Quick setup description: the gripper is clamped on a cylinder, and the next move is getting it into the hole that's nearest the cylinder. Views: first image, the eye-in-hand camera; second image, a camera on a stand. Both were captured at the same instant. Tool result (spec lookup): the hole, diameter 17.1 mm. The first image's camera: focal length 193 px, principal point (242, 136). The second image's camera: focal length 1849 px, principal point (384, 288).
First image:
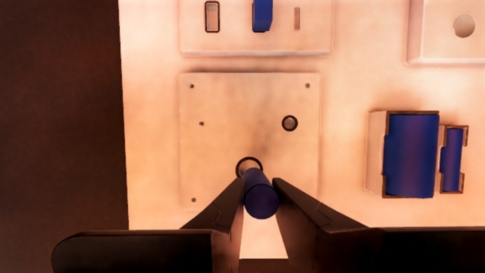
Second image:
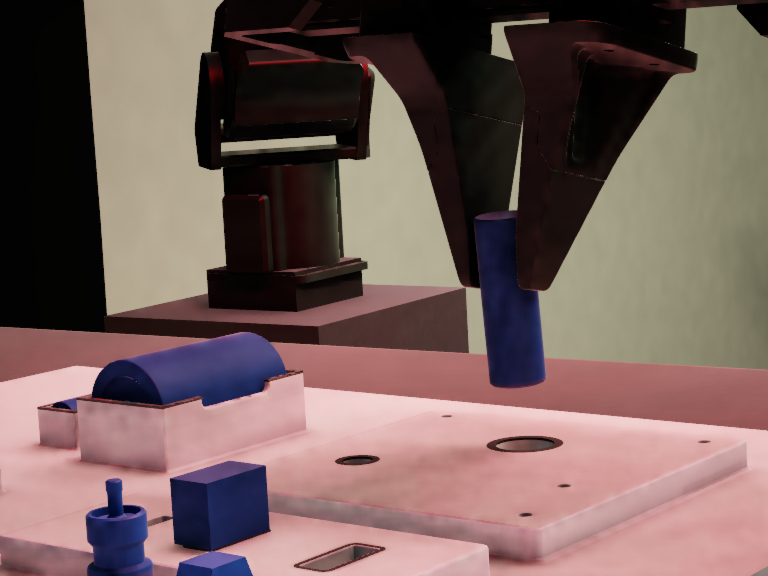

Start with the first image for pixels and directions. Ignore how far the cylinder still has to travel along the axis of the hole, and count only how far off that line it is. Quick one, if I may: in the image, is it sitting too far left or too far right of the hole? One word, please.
right
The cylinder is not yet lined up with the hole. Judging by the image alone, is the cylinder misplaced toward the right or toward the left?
Toward the right
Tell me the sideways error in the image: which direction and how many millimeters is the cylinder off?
Right, 2 mm
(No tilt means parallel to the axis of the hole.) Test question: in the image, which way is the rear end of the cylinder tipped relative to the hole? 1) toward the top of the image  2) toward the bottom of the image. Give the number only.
1
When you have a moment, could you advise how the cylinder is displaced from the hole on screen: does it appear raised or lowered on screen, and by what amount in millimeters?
Lowered, 2 mm
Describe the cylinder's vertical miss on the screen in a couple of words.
Too far down
